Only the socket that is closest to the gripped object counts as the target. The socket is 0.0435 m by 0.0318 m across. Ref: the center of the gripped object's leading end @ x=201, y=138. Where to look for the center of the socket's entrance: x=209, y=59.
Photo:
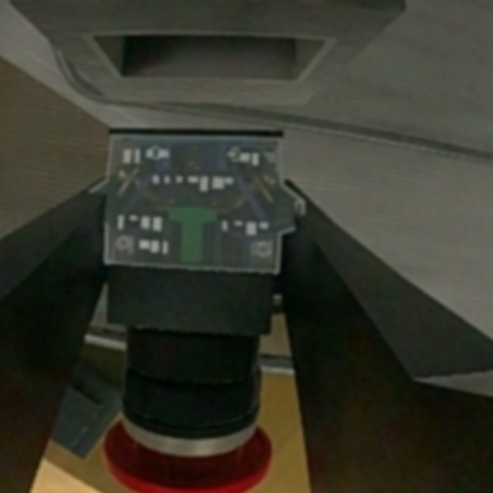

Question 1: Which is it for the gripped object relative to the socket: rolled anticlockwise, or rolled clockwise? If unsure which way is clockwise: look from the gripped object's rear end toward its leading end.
anticlockwise
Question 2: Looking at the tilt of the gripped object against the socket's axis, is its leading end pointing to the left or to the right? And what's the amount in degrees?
0°
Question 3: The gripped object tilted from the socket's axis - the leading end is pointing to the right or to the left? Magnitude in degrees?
0°
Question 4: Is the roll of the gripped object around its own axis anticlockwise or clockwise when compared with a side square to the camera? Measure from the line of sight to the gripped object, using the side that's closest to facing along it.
anticlockwise
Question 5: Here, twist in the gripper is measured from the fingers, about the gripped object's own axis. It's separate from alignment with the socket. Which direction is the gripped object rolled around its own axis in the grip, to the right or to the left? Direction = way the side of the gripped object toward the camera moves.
left
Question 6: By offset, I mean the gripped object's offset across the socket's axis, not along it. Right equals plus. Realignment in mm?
1.2 mm
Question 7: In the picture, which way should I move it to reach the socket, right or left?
right
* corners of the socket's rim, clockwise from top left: x=91, y=35, x=327, y=39, x=295, y=81, x=122, y=77
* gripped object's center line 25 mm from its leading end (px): x=197, y=259
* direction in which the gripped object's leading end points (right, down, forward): [0.04, -1.00, 0.03]
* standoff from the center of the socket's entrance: 17.3 mm
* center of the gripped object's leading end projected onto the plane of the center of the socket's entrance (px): x=203, y=58
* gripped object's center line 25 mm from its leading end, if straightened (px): x=198, y=259
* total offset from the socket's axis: 1.4 mm
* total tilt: 0°
